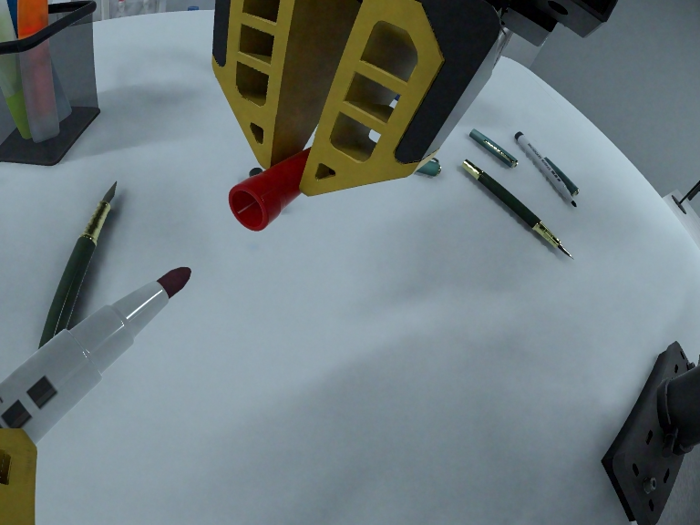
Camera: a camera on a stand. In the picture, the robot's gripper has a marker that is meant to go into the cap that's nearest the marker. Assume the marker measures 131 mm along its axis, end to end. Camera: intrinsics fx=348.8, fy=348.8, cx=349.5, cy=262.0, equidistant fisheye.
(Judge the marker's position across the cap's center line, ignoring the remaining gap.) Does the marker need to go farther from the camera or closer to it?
Farther from the camera, by 4 mm.

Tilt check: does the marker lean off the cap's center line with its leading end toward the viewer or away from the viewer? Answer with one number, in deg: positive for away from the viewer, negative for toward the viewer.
5

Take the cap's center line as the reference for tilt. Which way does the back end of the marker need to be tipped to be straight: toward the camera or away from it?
The back end needs to be tipped away from the camera.

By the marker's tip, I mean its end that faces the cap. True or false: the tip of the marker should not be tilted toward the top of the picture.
False

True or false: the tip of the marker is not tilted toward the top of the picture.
True
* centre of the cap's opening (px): (246, 209)
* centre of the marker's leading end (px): (189, 269)
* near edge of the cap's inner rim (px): (256, 201)
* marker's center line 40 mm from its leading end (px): (41, 391)
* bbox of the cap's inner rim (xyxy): [232, 191, 262, 226]
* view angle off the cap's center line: 54 degrees
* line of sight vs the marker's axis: 63 degrees
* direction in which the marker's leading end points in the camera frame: [0.44, -0.51, 0.74]
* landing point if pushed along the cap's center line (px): (260, 212)
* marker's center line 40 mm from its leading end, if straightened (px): (50, 400)
